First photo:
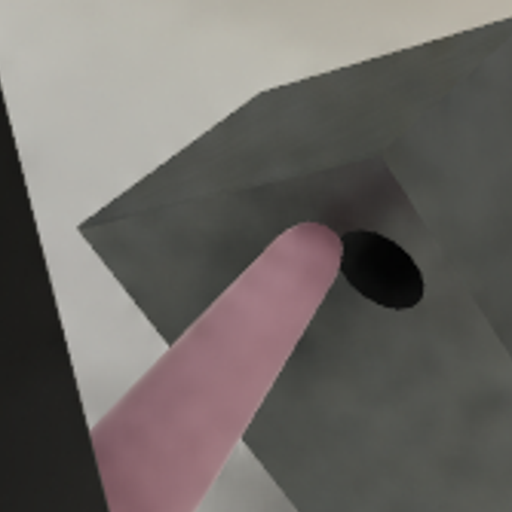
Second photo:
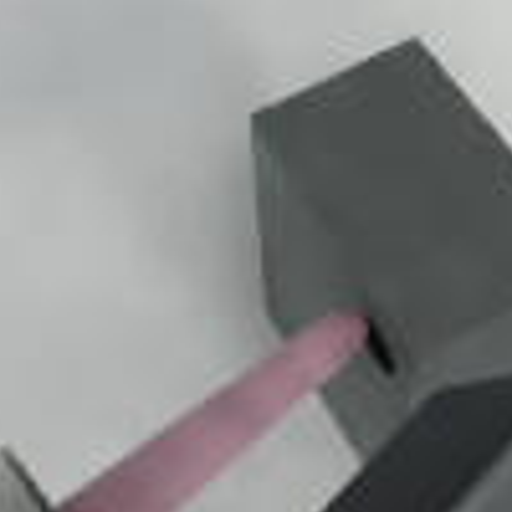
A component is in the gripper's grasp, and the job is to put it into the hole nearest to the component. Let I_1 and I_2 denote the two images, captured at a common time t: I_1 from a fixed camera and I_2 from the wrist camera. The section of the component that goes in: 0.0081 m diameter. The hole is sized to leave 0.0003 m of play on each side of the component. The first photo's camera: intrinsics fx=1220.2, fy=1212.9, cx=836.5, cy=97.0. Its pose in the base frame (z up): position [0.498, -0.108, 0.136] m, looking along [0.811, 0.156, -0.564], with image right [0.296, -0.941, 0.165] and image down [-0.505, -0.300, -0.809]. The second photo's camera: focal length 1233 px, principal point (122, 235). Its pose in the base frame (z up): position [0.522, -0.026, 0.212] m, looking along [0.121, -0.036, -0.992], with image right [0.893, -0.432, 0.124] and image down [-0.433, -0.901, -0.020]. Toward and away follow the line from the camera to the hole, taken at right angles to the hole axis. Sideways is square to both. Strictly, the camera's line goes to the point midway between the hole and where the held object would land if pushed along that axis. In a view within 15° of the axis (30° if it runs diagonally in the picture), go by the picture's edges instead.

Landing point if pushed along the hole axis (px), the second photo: (368, 313)
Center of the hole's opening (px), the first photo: (379, 270)
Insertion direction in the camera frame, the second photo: [0.89, -0.43, 0.12]

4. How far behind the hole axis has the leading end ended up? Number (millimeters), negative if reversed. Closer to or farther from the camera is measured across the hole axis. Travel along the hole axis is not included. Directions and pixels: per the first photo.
0.1
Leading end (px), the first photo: (322, 236)

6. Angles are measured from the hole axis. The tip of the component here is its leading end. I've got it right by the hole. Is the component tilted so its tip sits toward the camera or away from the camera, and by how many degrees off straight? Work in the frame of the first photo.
Tip away from the camera, 8°

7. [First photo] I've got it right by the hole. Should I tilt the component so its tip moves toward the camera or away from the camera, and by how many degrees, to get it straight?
Tip toward the camera, 8°
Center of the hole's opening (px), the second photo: (376, 344)
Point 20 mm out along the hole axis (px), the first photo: (217, 437)
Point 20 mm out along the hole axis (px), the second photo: (240, 413)
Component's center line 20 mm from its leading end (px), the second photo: (238, 414)
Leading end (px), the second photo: (360, 317)

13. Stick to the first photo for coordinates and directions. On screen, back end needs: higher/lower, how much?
Higher, 7°

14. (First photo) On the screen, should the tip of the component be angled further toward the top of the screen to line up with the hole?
No
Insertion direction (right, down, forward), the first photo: [0.30, -0.50, 0.81]
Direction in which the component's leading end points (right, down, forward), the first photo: [0.11, -0.51, 0.85]
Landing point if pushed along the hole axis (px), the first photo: (331, 228)
